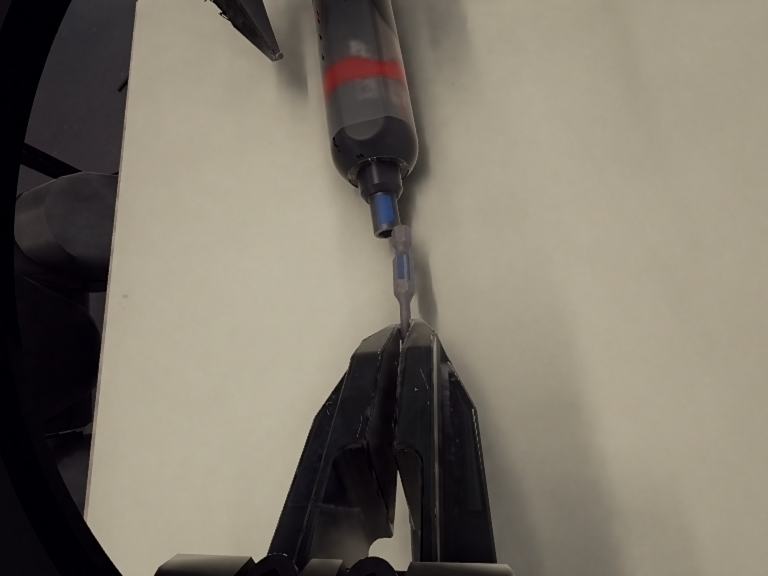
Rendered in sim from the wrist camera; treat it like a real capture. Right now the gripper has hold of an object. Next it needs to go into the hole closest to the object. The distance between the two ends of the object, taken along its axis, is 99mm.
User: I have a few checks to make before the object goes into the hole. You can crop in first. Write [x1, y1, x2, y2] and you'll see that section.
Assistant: [320, 190, 460, 330]
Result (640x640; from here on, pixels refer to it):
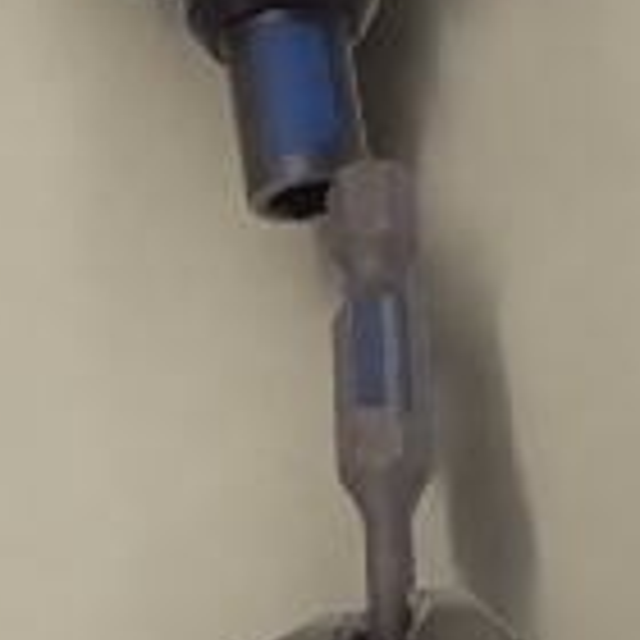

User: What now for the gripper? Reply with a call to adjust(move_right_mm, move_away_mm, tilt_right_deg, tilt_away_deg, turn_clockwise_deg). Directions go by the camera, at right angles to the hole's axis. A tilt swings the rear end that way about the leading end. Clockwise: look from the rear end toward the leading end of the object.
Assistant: adjust(-5.0, 4.9, 6, 12, 0)

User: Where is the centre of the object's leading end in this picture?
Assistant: [370, 176]

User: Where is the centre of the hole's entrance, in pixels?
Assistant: [311, 200]

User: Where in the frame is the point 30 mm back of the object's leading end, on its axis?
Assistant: [388, 535]

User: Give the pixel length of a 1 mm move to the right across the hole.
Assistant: 12.3

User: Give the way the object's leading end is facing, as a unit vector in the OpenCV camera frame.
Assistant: [-0.02, -0.91, 0.41]

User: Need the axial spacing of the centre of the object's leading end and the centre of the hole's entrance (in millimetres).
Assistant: 1 mm

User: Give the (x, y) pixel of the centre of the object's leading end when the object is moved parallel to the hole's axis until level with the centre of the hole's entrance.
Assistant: [369, 167]

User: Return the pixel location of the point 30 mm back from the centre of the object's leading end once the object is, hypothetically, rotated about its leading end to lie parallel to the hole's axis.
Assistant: [434, 552]

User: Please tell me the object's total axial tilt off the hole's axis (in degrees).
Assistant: 13°
